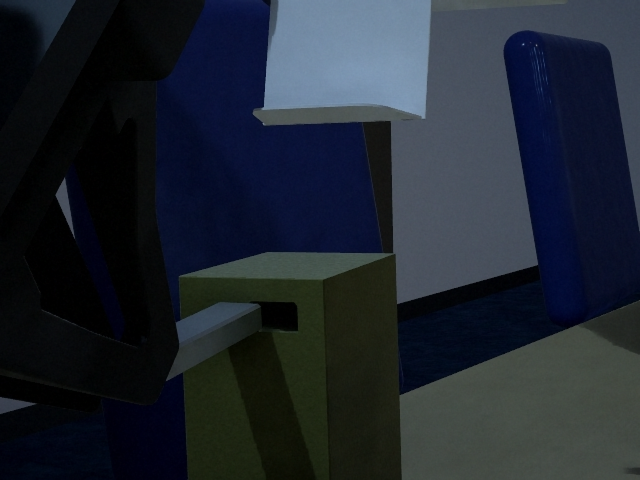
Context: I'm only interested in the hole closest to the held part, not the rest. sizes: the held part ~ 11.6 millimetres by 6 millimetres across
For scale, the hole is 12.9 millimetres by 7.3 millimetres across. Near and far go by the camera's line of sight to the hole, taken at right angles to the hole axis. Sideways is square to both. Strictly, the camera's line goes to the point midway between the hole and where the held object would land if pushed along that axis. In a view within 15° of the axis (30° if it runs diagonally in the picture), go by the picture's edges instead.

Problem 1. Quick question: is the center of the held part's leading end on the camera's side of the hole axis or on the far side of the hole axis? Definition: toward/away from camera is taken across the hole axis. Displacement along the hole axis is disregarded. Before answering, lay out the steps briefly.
Leading end at [239, 315], hole at [272, 317]
Gap along the axis ≈ 1.0 mm
Pushed straight in, it lands at [241, 314]
Its miss has a component of 28.5 px away from the camera
Scale that way ≈ 3.74 px/mm
Offset = 28.5 / 3.74 = 7.6 mm
Final answer: far side
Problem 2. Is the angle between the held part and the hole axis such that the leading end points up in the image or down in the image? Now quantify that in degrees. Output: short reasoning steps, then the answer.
Leading end at [239, 315]
20 mm back along its center line: [199, 335]
If it were straight, that would be at [200, 329]
The difference has a component of 4.9 px down in the image
At about 4.47 px/mm, that's 4.9 / 4.47 = 1.1 mm
Its rear end leans asin(1.1 / 20) = 3° that way, so its leading end points up in the image
Final answer: 3° up
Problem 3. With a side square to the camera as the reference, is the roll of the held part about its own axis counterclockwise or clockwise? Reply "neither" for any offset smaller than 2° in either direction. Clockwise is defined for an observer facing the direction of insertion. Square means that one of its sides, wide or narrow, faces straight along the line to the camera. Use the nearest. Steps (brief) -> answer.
Across its leading end, its midline runs from [238, 302] to [240, 327]
Square to the camera, that would run from [233, 304] to [245, 326]
So it's rolled about 26° clockwise
Final answer: clockwise
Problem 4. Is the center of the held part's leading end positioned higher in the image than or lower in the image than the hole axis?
higher
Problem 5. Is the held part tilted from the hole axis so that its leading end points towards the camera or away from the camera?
towards
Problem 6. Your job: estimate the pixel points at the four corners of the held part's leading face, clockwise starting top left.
[217, 302], [260, 303], [262, 328], [218, 326]
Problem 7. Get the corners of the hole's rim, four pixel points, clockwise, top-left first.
[247, 301], [297, 302], [298, 333], [248, 331]
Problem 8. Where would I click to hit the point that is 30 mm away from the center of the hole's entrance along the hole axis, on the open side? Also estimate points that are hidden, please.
[214, 340]
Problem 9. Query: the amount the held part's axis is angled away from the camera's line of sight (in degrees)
30
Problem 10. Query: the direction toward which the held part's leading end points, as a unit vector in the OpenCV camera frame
[0.38, -0.16, 0.91]
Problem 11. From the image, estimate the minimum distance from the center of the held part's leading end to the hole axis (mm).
8.3
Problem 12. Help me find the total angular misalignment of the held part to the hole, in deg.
4
